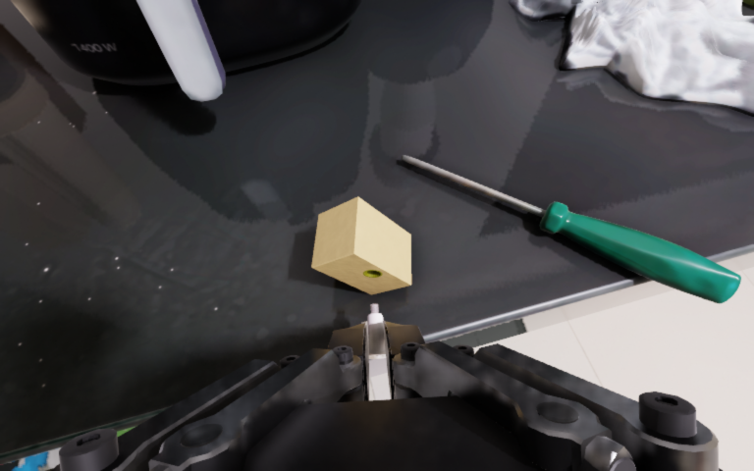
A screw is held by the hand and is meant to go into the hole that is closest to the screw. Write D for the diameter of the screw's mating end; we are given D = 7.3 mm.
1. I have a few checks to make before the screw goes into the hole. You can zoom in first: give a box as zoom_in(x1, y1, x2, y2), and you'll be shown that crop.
zoom_in(310, 250, 450, 390)
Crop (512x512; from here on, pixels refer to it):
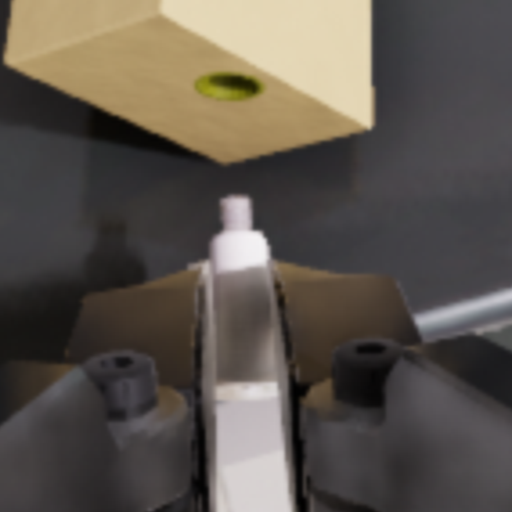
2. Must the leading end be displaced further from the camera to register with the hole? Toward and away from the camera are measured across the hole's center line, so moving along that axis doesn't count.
Yes
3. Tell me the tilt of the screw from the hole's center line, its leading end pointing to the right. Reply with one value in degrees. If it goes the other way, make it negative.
-5.3
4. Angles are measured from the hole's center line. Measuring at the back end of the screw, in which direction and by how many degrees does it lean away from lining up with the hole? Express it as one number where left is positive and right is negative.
-5.3°
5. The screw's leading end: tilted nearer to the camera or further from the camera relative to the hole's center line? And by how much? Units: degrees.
Further, 0.4°
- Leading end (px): (235, 198)
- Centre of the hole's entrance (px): (229, 86)
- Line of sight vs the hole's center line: 67.0°
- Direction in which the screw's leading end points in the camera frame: [-0.06, -0.87, 0.49]
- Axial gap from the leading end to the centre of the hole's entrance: 0.016 m
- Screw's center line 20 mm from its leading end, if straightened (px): (228, 362)
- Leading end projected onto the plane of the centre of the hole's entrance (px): (240, 79)
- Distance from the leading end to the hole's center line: 0.003 m
